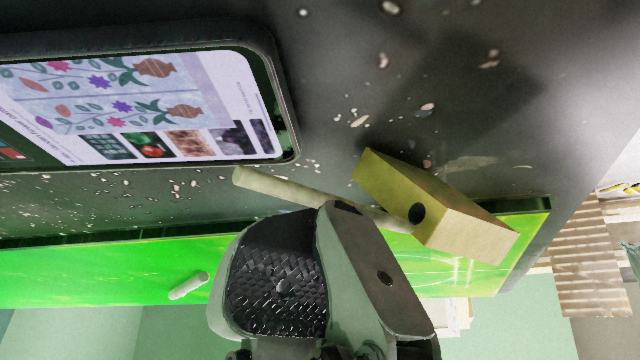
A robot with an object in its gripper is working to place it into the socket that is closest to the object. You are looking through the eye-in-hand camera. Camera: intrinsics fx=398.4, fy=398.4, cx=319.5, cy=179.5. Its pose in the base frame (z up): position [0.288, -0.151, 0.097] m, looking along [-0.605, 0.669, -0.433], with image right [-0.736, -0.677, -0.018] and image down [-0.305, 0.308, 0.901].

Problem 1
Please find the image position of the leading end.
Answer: (412, 228)

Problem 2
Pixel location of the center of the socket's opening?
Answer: (416, 213)

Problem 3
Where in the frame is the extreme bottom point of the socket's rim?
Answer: (413, 223)

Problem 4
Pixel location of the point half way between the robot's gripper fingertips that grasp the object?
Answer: (335, 195)

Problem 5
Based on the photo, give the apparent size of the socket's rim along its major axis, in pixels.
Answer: 21 px

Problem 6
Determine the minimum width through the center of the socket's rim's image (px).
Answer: 16 px

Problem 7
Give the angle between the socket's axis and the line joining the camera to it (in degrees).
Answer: 44°

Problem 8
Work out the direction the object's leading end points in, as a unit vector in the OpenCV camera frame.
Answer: [0.81, 0.28, 0.52]

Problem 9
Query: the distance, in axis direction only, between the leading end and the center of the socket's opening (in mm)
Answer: 2 mm

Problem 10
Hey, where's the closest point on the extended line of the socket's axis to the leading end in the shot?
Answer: (413, 212)

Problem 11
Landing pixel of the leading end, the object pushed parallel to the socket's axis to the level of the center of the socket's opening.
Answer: (415, 229)

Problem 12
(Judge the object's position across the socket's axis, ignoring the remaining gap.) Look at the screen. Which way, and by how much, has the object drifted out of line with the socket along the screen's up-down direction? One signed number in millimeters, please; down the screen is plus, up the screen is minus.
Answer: +6 mm

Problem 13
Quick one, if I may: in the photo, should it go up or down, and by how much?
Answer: Up, 6 mm

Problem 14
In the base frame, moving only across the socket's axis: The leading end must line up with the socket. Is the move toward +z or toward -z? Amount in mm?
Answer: -z, 6 mm

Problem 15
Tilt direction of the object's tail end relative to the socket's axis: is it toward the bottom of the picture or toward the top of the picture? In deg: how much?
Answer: up, 1°

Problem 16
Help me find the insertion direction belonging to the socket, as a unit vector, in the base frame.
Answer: [-0.99, -0.12, 0.00]

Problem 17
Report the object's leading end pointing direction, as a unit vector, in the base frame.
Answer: [-0.99, -0.12, 0.01]

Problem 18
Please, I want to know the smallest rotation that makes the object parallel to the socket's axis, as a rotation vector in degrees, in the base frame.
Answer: [0, -1, 0]

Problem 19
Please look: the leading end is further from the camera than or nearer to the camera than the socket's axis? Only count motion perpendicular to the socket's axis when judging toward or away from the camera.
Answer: nearer

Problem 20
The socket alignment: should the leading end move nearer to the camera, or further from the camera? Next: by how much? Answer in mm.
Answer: further, 2 mm

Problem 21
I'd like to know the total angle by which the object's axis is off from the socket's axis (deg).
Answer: 1°
